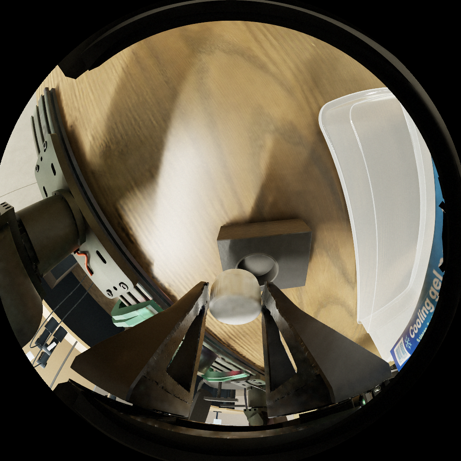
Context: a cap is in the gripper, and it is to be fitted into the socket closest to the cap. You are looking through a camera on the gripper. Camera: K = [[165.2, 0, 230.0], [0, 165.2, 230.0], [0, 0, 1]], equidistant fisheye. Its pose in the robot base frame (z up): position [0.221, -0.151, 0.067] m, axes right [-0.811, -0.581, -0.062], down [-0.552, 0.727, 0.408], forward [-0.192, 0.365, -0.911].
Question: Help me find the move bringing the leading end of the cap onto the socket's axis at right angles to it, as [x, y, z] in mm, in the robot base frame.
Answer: [-15.2, -5.3, 0.0]
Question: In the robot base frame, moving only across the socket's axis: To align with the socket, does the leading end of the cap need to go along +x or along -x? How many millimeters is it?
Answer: 15.2 mm -x
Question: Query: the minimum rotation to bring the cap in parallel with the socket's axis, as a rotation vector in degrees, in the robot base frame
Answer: [-2, 0, 0]
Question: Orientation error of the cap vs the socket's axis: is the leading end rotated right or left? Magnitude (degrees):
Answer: 1° left
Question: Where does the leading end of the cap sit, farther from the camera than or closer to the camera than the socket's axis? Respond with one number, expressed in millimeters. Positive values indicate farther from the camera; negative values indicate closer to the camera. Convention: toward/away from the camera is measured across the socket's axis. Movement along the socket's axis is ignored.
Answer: -5.7
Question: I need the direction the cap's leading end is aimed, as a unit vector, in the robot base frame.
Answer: [0.01, 0.03, -1.00]
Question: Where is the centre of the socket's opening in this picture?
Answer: [256, 271]
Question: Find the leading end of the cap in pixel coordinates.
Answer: [235, 286]
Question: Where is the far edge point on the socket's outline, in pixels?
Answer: [256, 286]
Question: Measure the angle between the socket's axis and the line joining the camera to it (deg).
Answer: 39
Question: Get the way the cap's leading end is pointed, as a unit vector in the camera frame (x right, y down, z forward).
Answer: [0.04, -0.39, 0.92]
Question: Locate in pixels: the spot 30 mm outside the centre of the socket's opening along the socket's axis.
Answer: [260, 300]
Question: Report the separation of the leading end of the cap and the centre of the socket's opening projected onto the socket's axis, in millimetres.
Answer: 21.6
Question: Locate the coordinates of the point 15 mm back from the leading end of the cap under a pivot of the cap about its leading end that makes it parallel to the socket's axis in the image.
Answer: [234, 303]
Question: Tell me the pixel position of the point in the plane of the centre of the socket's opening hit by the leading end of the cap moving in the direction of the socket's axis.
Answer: [236, 266]
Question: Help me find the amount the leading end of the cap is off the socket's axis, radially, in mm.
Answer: 16.1
